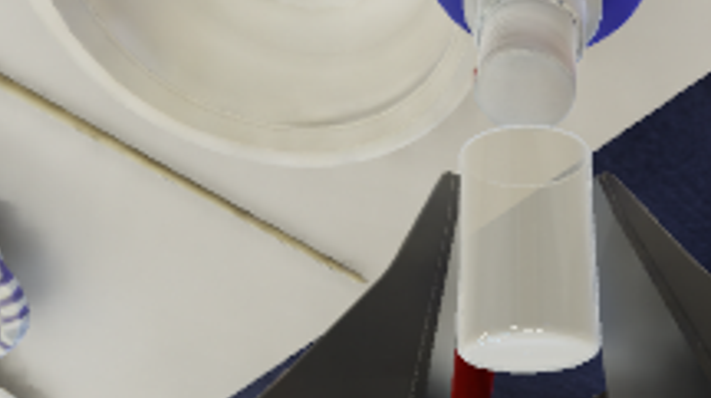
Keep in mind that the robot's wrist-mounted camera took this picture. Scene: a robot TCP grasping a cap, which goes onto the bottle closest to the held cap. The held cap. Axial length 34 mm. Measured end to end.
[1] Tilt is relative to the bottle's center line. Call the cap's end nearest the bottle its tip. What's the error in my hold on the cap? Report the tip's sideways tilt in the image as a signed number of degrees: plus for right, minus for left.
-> -5°
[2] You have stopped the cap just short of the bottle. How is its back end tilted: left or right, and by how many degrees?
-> Right, 5°
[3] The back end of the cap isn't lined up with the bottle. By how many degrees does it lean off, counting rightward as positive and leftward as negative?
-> +5°
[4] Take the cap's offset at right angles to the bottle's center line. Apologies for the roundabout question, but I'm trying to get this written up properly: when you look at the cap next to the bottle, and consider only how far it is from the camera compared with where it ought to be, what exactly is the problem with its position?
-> It's too far from the camera
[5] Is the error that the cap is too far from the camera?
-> Yes
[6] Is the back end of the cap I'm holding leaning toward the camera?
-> No.
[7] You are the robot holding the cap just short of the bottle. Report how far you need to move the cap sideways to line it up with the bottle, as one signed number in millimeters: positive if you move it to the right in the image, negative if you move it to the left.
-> -0.9 mm
